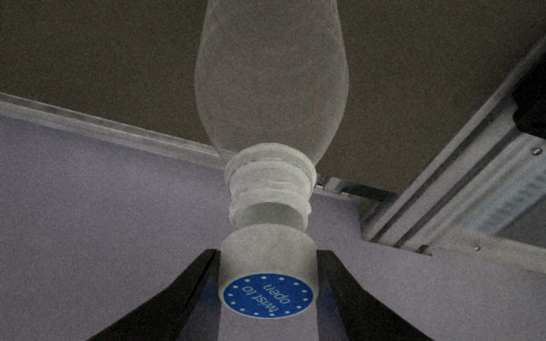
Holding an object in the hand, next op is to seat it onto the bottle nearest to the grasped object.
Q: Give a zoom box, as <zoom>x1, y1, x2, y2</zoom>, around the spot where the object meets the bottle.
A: <zoom>150, 150, 310, 310</zoom>
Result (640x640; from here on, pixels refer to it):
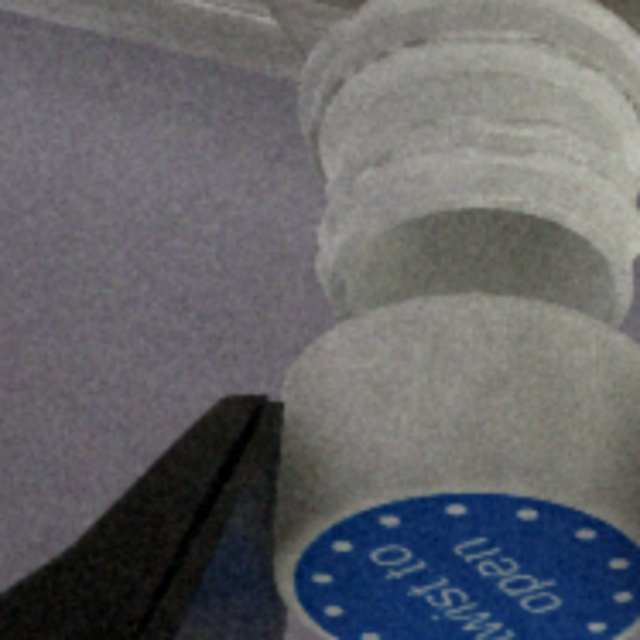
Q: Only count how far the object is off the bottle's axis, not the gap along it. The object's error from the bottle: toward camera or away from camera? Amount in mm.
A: Away from camera, 2.0 mm.
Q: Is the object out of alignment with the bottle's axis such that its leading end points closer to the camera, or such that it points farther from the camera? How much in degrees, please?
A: 1° farther
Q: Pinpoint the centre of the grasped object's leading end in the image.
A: [475, 409]
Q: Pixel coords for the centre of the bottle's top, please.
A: [480, 295]
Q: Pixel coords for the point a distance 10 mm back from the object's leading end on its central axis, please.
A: [474, 521]
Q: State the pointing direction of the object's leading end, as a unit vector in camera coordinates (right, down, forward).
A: [0.00, -0.73, 0.69]
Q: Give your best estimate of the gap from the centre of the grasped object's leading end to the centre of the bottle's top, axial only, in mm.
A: 9.6
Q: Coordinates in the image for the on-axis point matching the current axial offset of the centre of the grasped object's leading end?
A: [478, 395]
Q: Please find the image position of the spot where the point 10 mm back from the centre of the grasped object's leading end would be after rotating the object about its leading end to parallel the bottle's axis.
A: [473, 522]
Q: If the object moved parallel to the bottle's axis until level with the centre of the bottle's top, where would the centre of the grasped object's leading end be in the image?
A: [477, 309]
